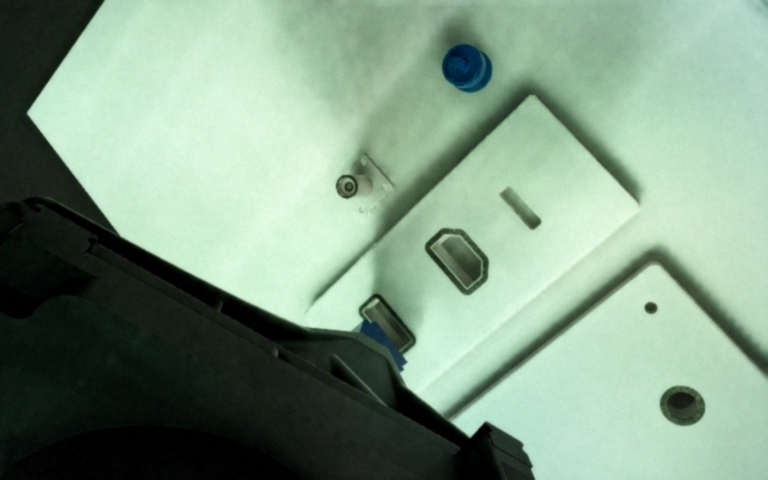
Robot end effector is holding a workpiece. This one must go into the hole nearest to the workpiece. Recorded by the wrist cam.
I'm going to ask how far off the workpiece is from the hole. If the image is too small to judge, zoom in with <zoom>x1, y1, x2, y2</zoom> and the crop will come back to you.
<zoom>320, 270, 470, 420</zoom>
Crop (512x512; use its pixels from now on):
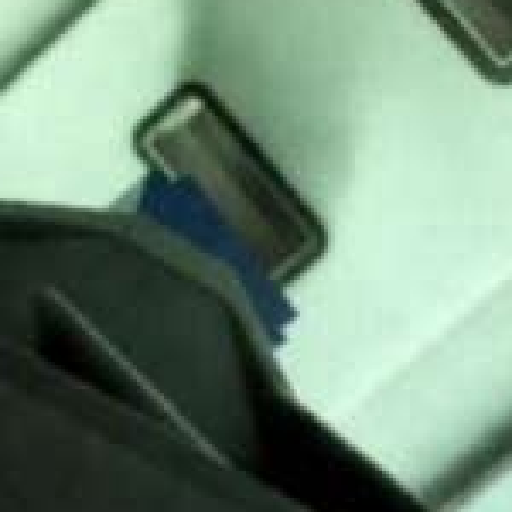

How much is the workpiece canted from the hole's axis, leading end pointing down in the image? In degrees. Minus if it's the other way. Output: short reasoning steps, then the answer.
Leading end at (221,262)
10 mm back along its center line: (184,282)
If it were straight, that would be at (185,288)
The difference has a component of 5.4 px up in the image
At about 9.96 px/mm, that's 5.4 / 9.96 = 0.5 mm
Its rear end leans asin(0.5 / 10) = 3° that way, so its leading end points down in the image
=> 3

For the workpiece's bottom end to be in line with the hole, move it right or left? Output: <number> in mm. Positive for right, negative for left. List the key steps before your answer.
Leading end at (221,262), hole at (227,189)
Gap along the axis ≈ 8.9 mm
Pushed straight in, it lands at (250,241)
Its miss has a component of 23.4 px right
Scale that way ≈ 8.87 px/mm
Offset = 23.4 / 8.87 = 2.6 mm
=> -2.6

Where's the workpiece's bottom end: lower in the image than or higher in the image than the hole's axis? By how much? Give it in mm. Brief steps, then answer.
Leading end at (221,262), hole at (227,189)
Gap along the axis ≈ 8.9 mm
Pushed straight in, it lands at (250,241)
Its miss has a component of 49.8 px down in the image
Scale that way ≈ 9.21 px/mm
Offset = 49.8 / 9.21 = 5.4 mm
=> Lower, 5.4 mm

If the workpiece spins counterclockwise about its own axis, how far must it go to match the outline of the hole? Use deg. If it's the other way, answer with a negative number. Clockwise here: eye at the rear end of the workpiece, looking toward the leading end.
1
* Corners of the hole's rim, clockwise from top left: (148,141), (192,100), (309,238), (262,279)
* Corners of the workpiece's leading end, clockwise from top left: (144,211), (189,172), (300,315), (253,353)
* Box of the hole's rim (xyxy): [148, 100, 309, 279]
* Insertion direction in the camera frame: [0.35, -0.09, 0.93]
